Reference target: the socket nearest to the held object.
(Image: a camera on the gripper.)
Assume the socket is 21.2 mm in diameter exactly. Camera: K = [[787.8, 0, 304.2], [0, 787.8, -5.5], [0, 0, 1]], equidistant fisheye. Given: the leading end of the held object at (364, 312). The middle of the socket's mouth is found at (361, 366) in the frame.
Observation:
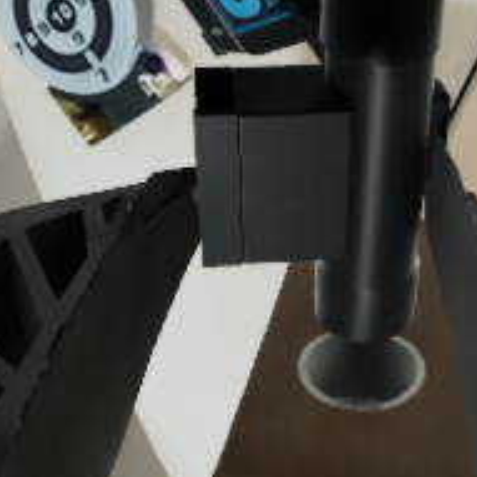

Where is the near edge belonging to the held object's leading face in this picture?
(361, 346)

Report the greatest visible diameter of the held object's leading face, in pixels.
99 px

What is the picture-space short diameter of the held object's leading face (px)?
65 px

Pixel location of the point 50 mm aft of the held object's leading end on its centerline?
(380, 51)

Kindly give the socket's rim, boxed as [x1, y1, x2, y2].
[305, 332, 416, 405]

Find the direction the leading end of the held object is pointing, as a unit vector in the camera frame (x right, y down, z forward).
[-0.01, 0.94, 0.33]

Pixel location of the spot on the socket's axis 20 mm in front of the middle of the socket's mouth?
(368, 285)

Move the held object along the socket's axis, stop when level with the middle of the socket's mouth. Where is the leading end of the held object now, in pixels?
(358, 381)

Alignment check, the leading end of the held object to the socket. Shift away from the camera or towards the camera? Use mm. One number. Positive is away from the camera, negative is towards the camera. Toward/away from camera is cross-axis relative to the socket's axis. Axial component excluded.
4.3

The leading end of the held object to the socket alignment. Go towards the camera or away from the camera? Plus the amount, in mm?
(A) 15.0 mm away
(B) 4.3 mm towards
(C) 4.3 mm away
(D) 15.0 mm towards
C

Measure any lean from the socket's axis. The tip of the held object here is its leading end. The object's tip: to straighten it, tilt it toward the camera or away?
Toward, by 3.9°.

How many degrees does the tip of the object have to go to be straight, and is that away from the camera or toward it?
3.9°, toward the camera
